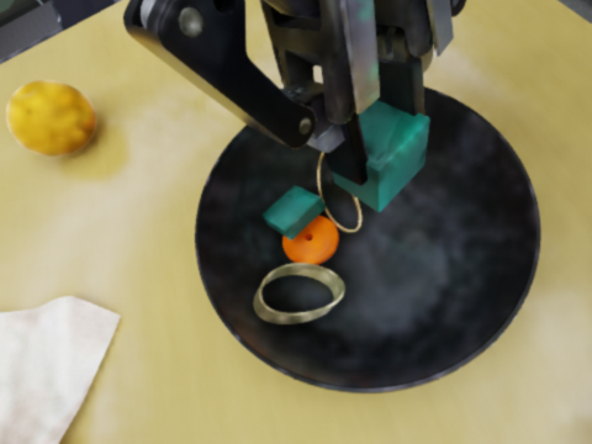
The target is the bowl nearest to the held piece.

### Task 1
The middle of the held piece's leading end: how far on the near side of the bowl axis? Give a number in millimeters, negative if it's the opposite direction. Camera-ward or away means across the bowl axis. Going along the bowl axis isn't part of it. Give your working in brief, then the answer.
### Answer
Leading end at [378, 174], bowl at [346, 207]
Gap along the axis ≈ 4.2 mm
Pushed straight in, it lands at [378, 178]
Its miss has a component of 26.7 px to the far side
Scale that way ≈ 1.72 px/mm
Offset = 26.7 / 1.72 = 15.5 mm
Answer: -15.5
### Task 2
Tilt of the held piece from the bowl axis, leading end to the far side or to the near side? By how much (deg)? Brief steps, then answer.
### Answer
If it were straight, the held piece would be seen about 29° from end-on
It's seen about 37° from end-on
Its top leans 37 - 29 = 8° to the far side, so its leading end points to the near side
Answer: 8 degrees to the near side
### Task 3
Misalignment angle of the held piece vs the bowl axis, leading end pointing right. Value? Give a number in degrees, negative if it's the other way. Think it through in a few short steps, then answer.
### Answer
Leading end at [378, 174]
20 mm back along its center line: [376, 148]
If it were straight, that would be at [378, 153]
The difference has a component of 1.5 px left
At about 2.25 px/mm, that's 1.5 / 2.25 = 0.7 mm
Its top leans asin(0.7 / 20) = 2° that way, so its leading end points right
Answer: 2
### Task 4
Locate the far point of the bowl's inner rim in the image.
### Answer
[340, 83]
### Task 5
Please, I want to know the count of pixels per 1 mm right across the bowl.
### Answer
2.0
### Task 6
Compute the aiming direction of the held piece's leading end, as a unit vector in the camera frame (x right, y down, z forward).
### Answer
[0.27, 0.53, 0.81]
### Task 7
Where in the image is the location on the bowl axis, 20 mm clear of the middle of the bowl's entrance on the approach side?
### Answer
[343, 189]
